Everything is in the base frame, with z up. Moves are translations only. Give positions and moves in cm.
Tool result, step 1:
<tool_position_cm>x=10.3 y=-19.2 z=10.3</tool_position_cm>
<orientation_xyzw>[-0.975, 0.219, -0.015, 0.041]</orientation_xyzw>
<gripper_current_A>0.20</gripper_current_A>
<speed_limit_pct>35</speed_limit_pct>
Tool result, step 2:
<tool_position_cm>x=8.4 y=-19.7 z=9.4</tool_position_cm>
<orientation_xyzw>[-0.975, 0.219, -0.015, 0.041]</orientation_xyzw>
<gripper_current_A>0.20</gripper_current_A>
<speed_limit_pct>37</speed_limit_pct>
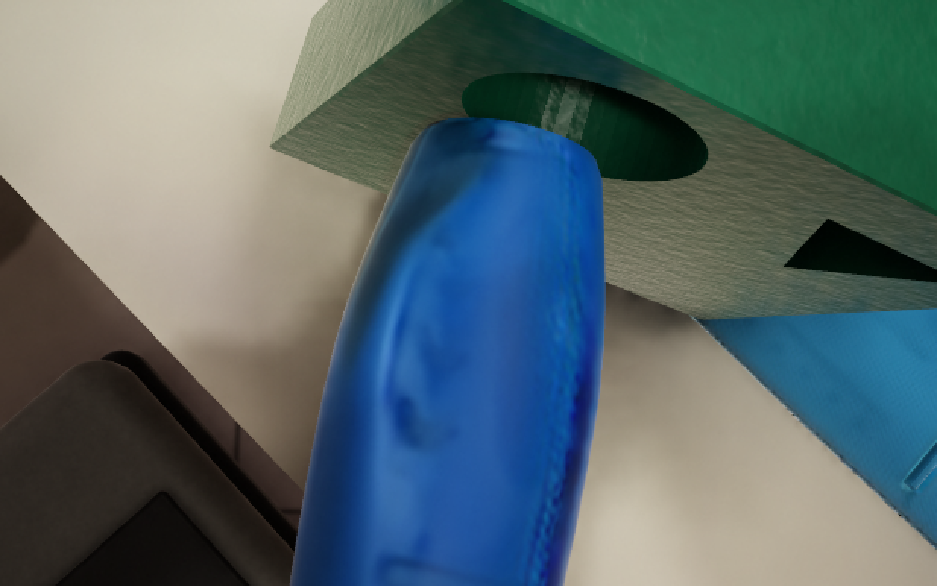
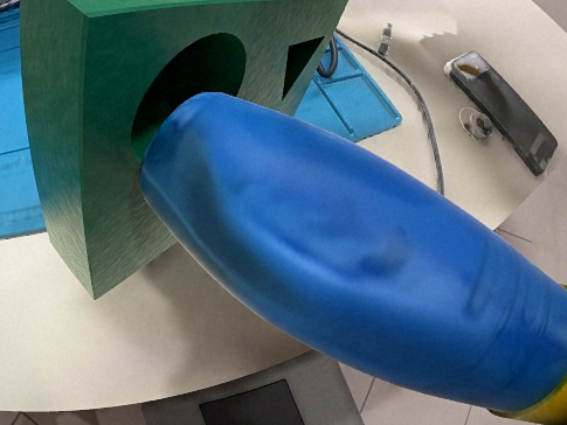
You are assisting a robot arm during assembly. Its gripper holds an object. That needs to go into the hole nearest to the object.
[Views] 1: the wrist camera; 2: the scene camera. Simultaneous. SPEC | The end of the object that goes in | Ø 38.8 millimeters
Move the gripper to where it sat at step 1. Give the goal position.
x=10.3 y=-19.2 z=10.3
